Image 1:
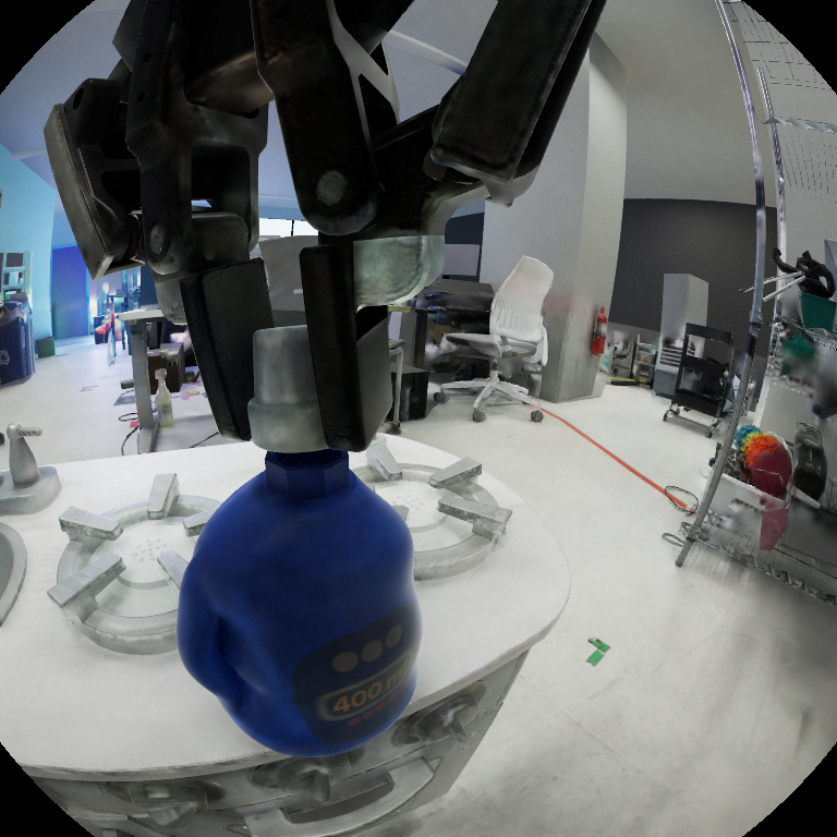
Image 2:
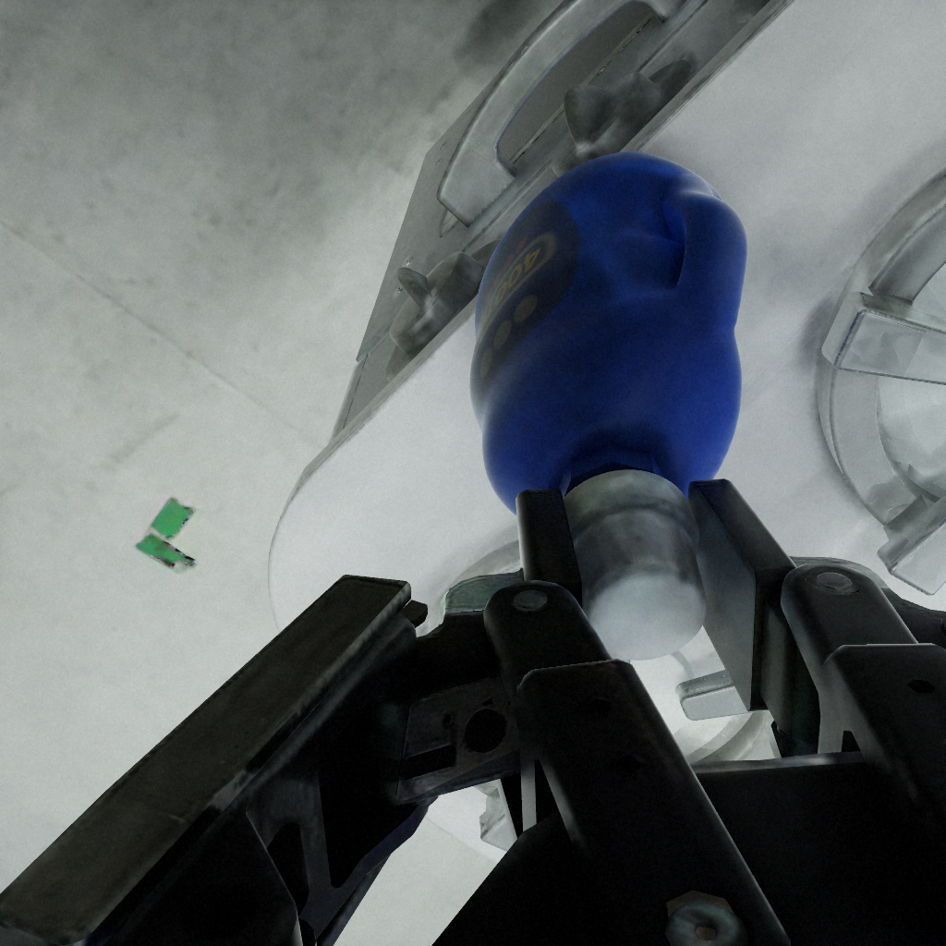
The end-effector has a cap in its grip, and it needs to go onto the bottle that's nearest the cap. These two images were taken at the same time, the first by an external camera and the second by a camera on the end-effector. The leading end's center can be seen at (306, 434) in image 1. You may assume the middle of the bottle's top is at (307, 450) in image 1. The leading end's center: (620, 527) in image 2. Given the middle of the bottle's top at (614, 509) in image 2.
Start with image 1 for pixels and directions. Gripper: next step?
Swing the cap's tail end 5° right and 3° toward the camera, pivoting on its leading end. Shift the cap 2 mm toward the camera. Then guide it straight on.
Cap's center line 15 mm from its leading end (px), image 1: (299, 366)
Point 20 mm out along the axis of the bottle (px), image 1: (306, 360)
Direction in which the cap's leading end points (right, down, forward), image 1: [0.02, 0.96, 0.29]
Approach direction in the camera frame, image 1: [-0.08, 0.95, 0.31]
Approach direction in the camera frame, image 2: [0.06, -0.54, 0.84]
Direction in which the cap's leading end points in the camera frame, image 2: [-0.05, -0.53, 0.85]
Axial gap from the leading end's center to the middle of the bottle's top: 3 mm
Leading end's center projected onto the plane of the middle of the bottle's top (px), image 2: (619, 516)
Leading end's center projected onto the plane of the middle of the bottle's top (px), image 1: (307, 447)
